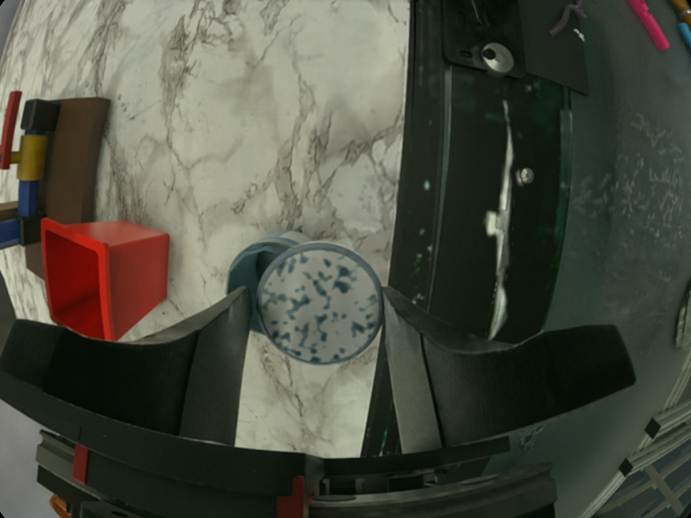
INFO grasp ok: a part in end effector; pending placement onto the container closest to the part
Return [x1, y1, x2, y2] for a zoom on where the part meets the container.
[220, 140, 580, 500]
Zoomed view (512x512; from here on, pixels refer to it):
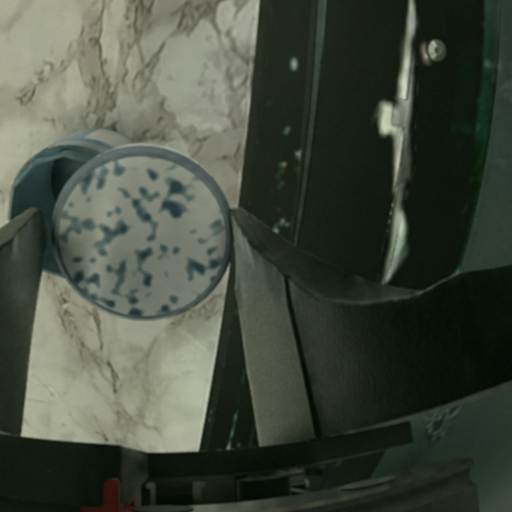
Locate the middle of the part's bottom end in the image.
(143, 231)
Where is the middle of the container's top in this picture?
(68, 220)
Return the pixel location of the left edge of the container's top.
(7, 217)
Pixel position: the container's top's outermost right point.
(135, 223)
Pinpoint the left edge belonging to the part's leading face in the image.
(57, 230)
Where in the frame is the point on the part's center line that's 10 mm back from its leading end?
(141, 240)
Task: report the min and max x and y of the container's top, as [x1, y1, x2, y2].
[7, 153, 135, 281]
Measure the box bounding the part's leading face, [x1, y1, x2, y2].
[57, 143, 230, 309]
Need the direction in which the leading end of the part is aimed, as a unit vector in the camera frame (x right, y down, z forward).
[-0.03, -0.14, 0.99]
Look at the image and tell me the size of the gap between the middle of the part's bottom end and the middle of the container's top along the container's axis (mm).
18.4
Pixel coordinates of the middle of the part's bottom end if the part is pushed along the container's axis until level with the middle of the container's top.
(149, 214)
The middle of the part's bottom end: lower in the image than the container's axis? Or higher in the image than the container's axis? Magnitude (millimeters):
4.0 mm higher
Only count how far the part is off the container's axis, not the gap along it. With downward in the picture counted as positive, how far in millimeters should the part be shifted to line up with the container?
+4.0 mm
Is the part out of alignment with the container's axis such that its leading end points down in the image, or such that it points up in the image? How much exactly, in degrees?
5.4° down
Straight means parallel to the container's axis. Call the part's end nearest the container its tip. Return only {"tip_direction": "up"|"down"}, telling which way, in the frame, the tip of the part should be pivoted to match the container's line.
{"tip_direction": "up"}
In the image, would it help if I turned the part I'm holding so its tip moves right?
Yes
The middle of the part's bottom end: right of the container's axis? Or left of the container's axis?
right
